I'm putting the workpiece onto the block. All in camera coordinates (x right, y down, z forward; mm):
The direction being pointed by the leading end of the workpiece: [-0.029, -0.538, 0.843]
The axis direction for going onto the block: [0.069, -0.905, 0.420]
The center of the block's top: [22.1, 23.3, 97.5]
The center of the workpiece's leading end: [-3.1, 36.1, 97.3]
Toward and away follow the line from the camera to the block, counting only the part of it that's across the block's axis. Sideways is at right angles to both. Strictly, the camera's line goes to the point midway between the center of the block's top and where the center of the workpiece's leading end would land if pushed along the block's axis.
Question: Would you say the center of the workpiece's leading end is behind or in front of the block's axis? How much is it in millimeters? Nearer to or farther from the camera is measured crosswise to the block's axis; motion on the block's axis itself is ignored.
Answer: Behind, 3.1 mm
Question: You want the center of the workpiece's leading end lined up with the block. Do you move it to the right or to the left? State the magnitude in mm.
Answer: Right, 24.7 mm
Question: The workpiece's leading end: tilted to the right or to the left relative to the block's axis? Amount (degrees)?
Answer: Left, 7.6°
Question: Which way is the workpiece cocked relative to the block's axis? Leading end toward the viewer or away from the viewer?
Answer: Away
